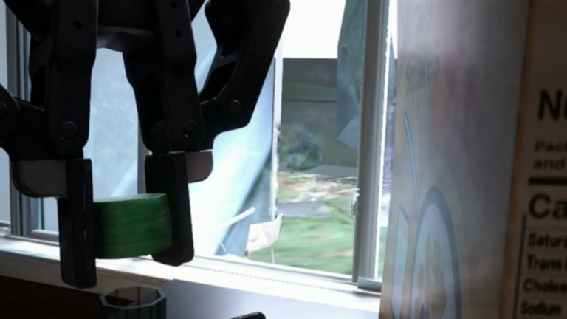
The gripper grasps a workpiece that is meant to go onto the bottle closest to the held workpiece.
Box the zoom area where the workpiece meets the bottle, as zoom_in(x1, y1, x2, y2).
zoom_in(60, 129, 250, 319)
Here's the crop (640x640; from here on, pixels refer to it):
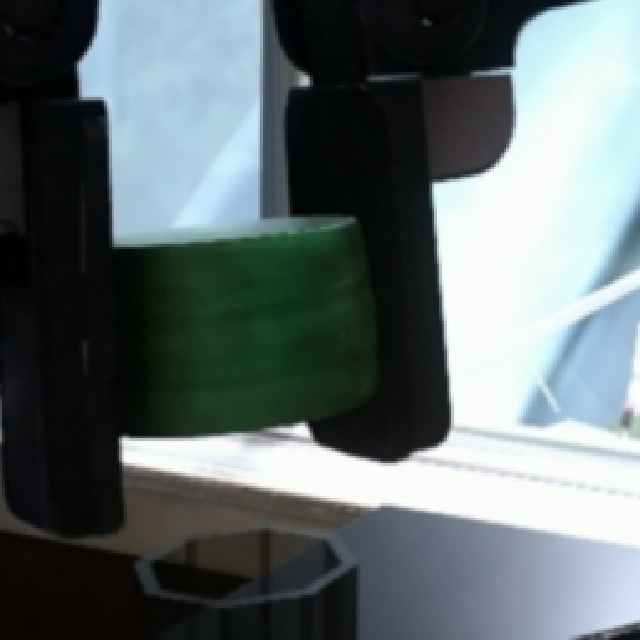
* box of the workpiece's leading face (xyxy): [99, 384, 379, 443]
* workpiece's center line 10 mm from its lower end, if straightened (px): x=243, y=309
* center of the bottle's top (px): x=246, y=563

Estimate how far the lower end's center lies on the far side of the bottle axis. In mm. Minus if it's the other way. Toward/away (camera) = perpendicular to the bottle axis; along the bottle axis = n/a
0

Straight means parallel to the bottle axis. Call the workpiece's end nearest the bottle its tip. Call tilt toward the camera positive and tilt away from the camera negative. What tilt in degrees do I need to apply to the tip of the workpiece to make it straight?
-6°
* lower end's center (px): x=242, y=411
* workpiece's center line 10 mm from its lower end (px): x=233, y=307
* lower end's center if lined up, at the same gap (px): x=247, y=411
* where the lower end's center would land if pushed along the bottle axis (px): x=241, y=563
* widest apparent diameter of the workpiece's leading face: 282 px
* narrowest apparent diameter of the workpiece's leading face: 46 px
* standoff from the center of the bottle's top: 15 mm
